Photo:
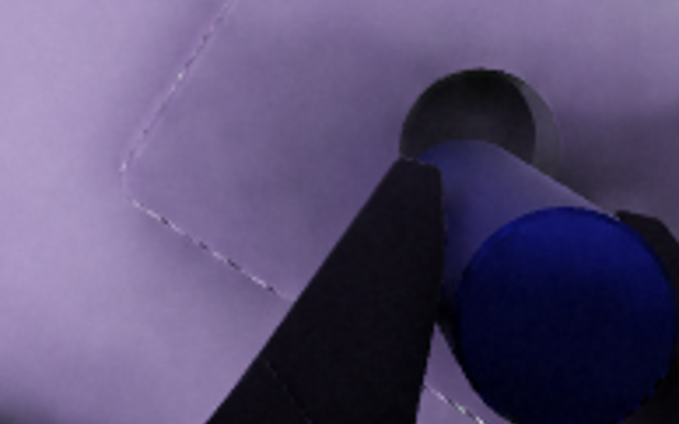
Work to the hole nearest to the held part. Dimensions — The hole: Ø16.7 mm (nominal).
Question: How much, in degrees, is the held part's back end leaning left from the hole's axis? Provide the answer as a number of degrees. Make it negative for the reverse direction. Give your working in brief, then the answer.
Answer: Leading end at [464, 215]
30 mm back along its center line: [517, 270]
If it were straight, that would be at [513, 270]
The difference has a component of 3.5 px right
At about 11.96 px/mm, that's 3.5 / 11.96 = 0.3 mm
Its back end leans asin(0.3 / 30) = 1° that way, so its leading end points left
So: -1

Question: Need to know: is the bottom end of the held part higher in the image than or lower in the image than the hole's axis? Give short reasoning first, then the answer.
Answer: Leading end at [464, 215], hole at [480, 149]
Gap along the axis ≈ 1.6 mm
Pushed straight in, it lands at [462, 213]
Its miss has a component of 64.0 px down in the image
Scale that way ≈ 9.51 px/mm
Offset = 64.0 / 9.51 = 6.7 mm
So: lower

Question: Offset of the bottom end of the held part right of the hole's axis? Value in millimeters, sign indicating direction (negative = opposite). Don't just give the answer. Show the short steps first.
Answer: Leading end at [464, 215], hole at [480, 149]
Gap along the axis ≈ 1.6 mm
Pushed straight in, it lands at [462, 213]
Its miss has a component of 18.5 px left
Scale that way ≈ 9.44 px/mm
Offset = 18.5 / 9.44 = 2.0 mm
So: -2.0
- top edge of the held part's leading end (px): [464, 138]
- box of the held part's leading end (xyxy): [387, 138, 540, 292]
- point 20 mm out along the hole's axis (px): [513, 172]
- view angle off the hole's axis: 10 degrees
